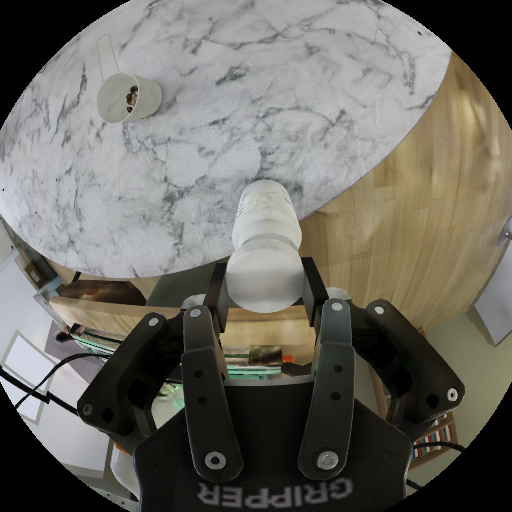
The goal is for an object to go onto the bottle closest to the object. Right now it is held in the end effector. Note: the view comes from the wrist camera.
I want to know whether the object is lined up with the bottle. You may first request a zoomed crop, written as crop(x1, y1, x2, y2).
crop(200, 210, 320, 330)
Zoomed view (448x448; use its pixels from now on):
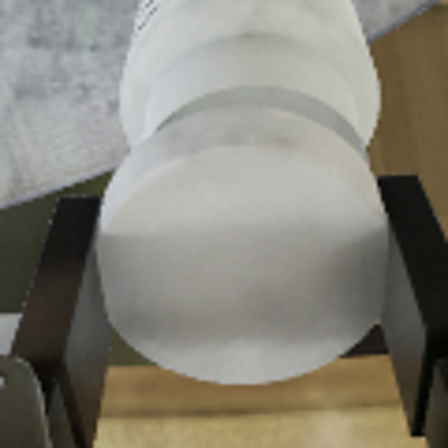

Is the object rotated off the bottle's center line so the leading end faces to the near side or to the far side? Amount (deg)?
Far side, 8°

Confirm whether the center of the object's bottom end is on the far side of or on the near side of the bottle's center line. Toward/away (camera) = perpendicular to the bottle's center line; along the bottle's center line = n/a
Far side

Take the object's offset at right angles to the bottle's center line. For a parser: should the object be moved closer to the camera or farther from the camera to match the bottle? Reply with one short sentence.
It should be moved closer to the camera.

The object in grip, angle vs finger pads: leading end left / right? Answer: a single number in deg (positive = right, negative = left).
1

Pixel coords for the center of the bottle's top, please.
[254, 184]

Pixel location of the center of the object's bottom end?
[242, 233]

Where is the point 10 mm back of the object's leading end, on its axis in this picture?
[243, 271]

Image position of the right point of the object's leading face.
[383, 227]

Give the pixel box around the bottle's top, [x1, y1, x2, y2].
[138, 86, 370, 264]

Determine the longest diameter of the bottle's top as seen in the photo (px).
232 px

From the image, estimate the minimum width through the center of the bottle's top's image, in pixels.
178 px

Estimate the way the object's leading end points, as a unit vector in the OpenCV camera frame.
[0.02, -0.52, 0.86]

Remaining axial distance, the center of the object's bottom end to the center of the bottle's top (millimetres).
10.6 mm

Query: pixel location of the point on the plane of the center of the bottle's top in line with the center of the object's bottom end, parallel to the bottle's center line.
[241, 192]

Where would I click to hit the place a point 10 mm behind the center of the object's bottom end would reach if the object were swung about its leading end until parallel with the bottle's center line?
[243, 278]

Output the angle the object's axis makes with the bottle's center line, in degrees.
8°
